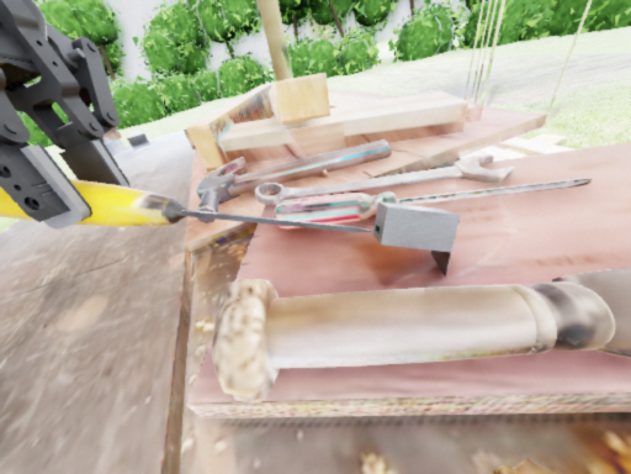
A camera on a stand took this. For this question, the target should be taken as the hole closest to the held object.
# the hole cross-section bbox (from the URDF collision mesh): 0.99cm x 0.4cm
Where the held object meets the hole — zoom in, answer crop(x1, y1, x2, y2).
crop(300, 170, 430, 300)
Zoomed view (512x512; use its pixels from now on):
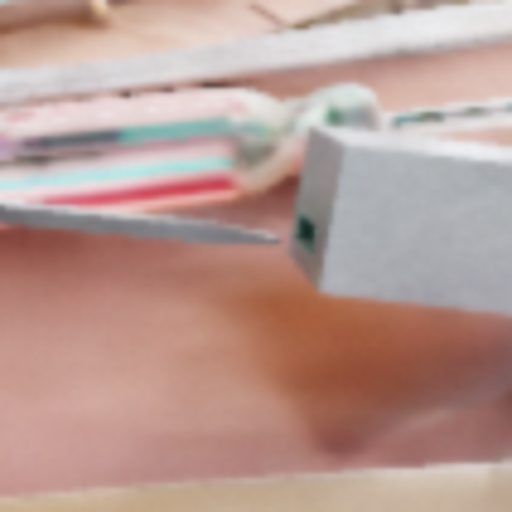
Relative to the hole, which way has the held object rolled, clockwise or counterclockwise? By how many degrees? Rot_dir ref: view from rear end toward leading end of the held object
Can't tell exactly from this view: probably between 19° clockwise and 20° counterclockwise. I'd look again from closer, or from another side.
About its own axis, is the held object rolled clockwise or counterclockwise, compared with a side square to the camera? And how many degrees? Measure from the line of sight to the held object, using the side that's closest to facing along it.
Unclear from this view: somewhere between 40° clockwise and 0°. I'd look again from closer, or from another side.
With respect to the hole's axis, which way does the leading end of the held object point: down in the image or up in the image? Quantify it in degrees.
1° up
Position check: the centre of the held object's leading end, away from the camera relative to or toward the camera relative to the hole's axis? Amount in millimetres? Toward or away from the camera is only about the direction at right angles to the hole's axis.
Unclear from this view: probably between 1.0 mm toward and 11.0 mm away. I'd look again from closer, or from another side.
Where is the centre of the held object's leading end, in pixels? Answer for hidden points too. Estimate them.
[275, 238]
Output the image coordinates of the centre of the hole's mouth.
[306, 232]
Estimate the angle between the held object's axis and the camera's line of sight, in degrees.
78
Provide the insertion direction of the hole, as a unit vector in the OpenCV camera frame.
[0.99, 0.11, 0.00]
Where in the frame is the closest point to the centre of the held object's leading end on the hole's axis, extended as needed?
[277, 229]
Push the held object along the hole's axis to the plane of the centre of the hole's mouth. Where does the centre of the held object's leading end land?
[303, 241]
